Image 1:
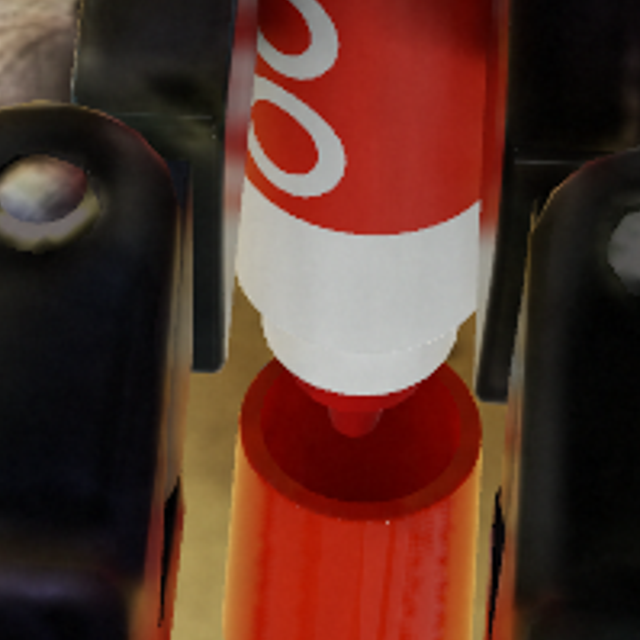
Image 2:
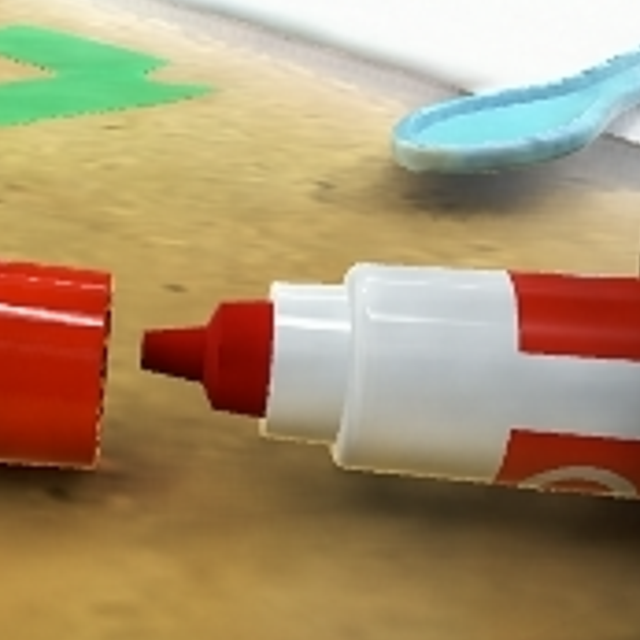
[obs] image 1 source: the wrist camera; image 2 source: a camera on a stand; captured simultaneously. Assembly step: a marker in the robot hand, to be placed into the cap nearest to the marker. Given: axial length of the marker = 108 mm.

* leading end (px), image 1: (354, 417)
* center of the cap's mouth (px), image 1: (360, 422)
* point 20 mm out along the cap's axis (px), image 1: (374, 218)
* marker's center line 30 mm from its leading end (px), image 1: (371, 99)
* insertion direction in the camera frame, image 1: [-0.02, 0.76, 0.65]
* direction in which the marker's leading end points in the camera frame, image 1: [-0.01, 0.76, 0.66]
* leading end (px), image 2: (141, 350)
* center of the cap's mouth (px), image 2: (104, 370)
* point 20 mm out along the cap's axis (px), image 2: (357, 394)
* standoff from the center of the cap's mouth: 0.003 m
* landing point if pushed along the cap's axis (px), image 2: (106, 346)
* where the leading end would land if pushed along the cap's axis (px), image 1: (352, 444)
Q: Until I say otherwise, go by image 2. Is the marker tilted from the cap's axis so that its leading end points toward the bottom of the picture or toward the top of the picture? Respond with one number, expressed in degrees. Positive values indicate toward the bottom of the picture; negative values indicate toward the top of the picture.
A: 1
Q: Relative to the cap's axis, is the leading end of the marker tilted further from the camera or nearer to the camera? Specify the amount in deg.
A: 0 degrees
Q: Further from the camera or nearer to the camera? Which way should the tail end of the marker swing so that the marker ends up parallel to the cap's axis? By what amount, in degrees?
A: 0 degrees
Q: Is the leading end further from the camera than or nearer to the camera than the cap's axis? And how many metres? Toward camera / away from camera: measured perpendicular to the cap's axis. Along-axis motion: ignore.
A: 0.000 m
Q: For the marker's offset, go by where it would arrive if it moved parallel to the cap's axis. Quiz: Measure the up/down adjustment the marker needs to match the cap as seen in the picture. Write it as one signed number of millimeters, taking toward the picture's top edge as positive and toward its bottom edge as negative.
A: -2 mm
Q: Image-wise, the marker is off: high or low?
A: High
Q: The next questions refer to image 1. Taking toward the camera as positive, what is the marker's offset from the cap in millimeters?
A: 2 mm
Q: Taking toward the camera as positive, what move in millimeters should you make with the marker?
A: -2 mm
